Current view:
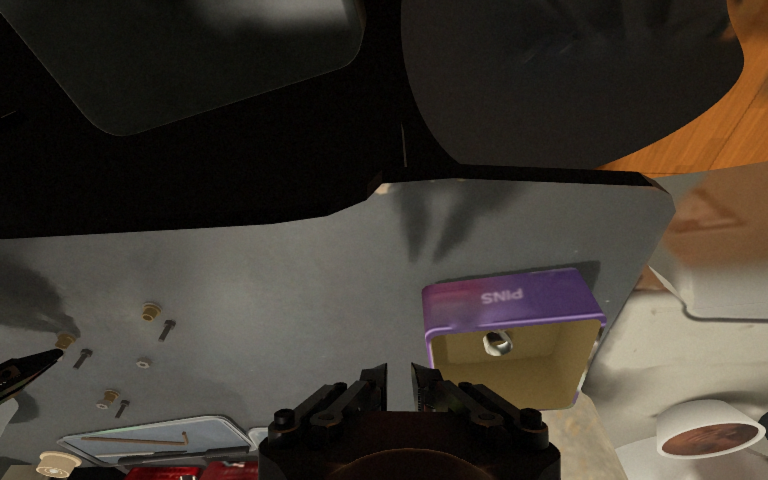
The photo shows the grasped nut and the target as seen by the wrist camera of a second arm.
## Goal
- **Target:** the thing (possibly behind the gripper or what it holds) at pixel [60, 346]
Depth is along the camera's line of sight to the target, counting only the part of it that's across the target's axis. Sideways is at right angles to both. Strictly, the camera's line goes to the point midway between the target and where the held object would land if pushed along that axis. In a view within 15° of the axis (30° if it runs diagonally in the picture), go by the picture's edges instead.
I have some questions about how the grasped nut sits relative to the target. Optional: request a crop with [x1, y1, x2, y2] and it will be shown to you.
[20, 290, 120, 390]
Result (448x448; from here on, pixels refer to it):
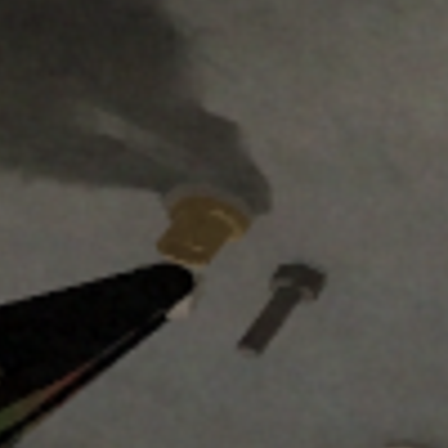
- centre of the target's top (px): (182, 253)
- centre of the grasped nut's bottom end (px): (171, 279)
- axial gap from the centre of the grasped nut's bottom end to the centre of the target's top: 7.7 mm
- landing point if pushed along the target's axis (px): (197, 246)
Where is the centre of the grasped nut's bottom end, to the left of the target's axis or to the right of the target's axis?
right
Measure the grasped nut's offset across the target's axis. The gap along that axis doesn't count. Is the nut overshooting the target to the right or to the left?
right
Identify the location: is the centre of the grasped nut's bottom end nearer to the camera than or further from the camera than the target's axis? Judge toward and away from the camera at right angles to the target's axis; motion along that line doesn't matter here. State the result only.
nearer
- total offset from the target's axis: 5.0 mm
